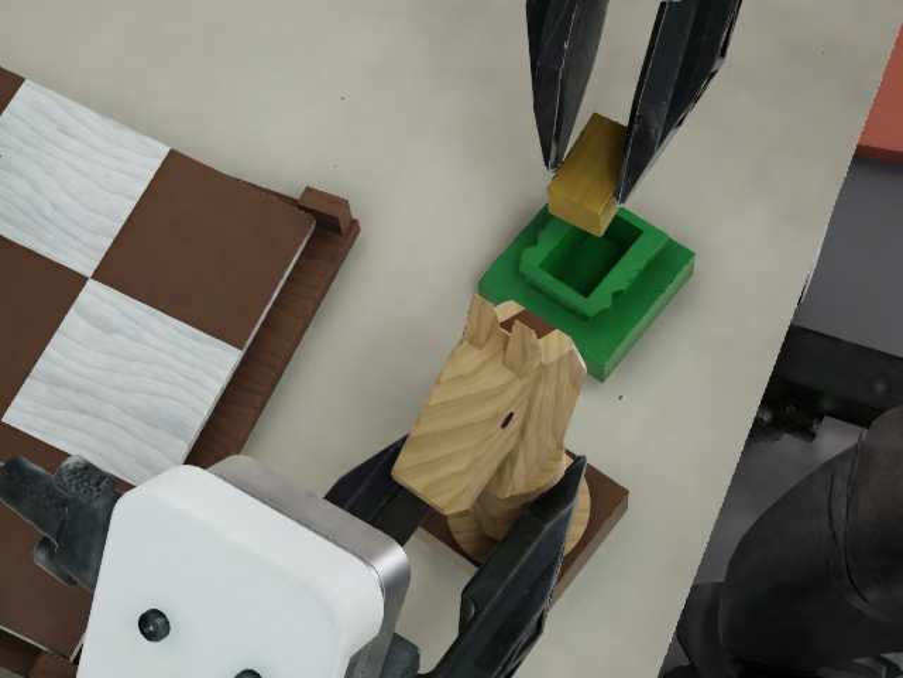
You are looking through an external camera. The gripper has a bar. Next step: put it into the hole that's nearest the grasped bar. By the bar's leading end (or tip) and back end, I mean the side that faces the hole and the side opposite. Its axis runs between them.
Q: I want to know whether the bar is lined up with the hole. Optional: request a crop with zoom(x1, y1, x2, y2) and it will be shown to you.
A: zoom(470, 110, 700, 340)
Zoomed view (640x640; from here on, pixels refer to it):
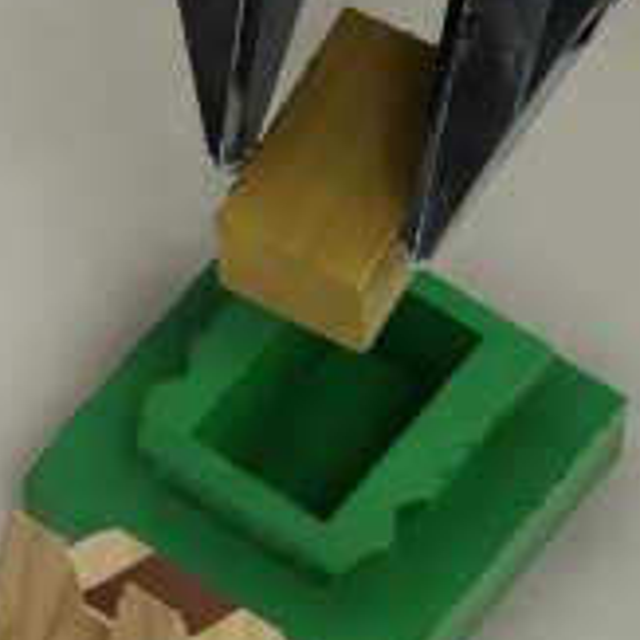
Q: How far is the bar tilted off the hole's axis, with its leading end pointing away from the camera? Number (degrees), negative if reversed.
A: 7
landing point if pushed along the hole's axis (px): (352, 389)
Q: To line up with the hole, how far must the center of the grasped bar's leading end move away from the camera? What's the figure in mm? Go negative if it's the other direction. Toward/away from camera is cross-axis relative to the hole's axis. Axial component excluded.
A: 0.5
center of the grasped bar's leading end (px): (357, 213)
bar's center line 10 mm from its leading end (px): (354, 164)
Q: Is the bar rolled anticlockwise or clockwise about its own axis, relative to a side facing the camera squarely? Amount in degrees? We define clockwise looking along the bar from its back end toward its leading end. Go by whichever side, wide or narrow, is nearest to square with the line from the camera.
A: 32° clockwise
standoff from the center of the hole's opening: 32.4 mm
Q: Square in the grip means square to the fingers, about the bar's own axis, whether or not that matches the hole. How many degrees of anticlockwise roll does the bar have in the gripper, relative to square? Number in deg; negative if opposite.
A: -8
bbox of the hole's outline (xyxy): [185, 250, 487, 525]
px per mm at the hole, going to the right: 9.8
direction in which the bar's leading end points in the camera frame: [0.12, 0.35, 0.93]
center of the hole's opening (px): (336, 385)
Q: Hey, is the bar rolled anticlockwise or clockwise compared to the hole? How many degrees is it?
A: 7° anticlockwise
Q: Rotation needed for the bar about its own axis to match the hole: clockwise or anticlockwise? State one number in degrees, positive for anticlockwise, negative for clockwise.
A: -7
